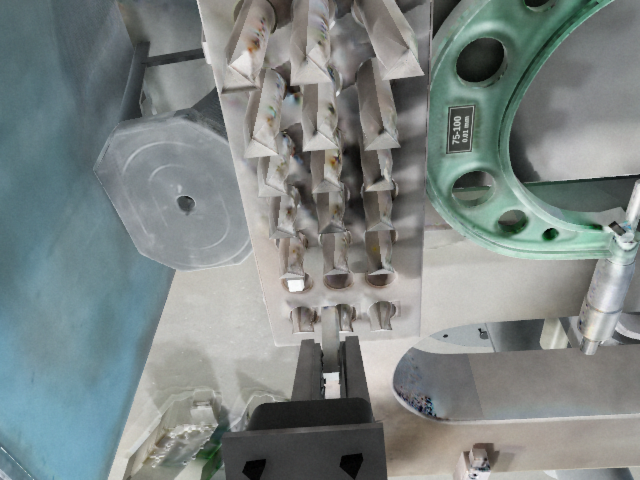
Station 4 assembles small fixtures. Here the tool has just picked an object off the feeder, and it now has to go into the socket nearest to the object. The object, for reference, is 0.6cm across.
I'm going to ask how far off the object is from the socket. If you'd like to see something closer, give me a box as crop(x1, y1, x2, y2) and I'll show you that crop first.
crop(230, 230, 400, 400)
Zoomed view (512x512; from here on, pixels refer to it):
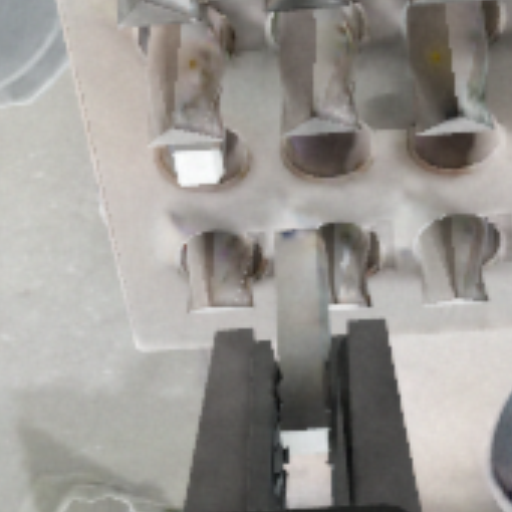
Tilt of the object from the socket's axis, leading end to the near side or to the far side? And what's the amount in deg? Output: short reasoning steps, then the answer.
If it were straight, the object would be seen about 46° from end-on
It's seen about 57° from end-on
Its back end leans 57 - 46 = 11° to the far side, so its leading end points to the near side
Answer: 11 degrees to the near side
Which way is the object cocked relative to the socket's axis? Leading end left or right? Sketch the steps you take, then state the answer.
Leading end at (300, 242)
20 mm back along its center line: (306, 388)
If it were straight, that would be at (301, 371)
The difference has a component of 4.7 px right
At about 8.77 px/mm, that's 4.7 / 8.77 = 0.5 mm
Its back end leans asin(0.5 / 20) = 1° that way, so its leading end points left
Answer: Left
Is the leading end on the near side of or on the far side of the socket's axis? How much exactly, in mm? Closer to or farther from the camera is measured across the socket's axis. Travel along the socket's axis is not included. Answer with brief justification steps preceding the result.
Leading end at (300, 242), socket at (328, 149)
Gap along the axis ≈ 18.7 mm
Pushed straight in, it lands at (300, 139)
Its miss has a component of 11.2 px to the near side
Scale that way ≈ 5.52 px/mm
Offset = 11.2 / 5.52 = 2.0 mm
Answer: 2.0 mm to the near side
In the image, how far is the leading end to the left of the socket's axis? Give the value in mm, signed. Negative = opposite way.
3.8
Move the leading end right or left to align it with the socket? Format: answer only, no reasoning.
Right
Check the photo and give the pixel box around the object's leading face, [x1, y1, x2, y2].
[273, 226, 327, 257]
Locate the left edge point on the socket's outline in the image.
(283, 150)
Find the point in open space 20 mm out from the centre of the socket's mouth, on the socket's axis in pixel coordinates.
(331, 261)
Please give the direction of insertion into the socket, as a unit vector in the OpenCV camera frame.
[0.01, -0.63, 0.78]
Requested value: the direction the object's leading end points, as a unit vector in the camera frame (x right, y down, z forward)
[-0.02, -0.75, 0.66]
